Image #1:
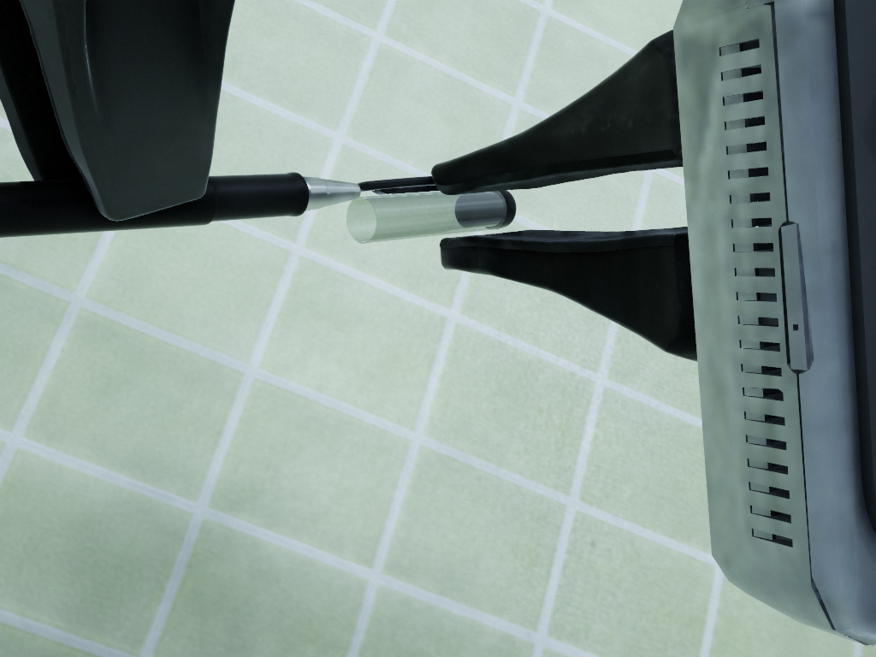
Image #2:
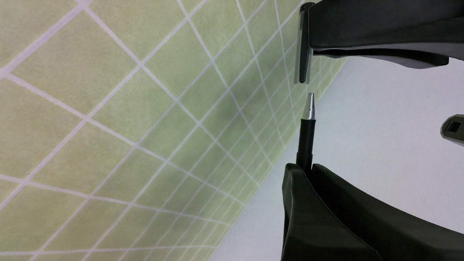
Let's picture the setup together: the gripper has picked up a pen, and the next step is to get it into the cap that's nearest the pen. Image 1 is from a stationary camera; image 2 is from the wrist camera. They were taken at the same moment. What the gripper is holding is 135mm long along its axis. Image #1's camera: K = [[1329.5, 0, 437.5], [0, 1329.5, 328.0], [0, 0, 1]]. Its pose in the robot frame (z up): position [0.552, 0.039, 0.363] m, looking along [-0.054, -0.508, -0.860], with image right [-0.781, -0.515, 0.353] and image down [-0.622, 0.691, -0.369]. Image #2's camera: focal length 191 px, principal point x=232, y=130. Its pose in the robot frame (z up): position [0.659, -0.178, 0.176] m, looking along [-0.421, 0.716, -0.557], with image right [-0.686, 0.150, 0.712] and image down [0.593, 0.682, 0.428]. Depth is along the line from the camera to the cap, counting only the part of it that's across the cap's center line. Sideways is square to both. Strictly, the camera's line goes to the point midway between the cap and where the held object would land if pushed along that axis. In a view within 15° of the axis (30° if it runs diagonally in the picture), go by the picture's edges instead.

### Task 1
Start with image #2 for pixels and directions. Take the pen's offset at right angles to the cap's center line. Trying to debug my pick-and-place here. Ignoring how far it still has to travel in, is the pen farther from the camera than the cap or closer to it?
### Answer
Closer

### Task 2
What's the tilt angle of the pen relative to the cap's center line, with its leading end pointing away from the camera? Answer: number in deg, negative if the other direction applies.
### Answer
1
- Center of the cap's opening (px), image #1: x=361, y=220
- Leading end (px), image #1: x=356, y=191
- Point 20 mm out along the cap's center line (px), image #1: x=284, y=226
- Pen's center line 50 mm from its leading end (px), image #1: x=139, y=202
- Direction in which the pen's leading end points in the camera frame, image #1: [0.72, -0.11, 0.69]
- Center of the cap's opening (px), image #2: x=301, y=83
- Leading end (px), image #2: x=311, y=92
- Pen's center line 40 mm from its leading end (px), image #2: x=304, y=158
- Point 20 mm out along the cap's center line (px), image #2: x=298, y=116
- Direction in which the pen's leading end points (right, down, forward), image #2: [0.03, -0.98, -0.18]
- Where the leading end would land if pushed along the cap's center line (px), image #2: x=312, y=83
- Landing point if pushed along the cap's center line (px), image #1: x=376, y=189

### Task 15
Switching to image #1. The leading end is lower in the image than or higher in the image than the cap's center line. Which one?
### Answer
Higher
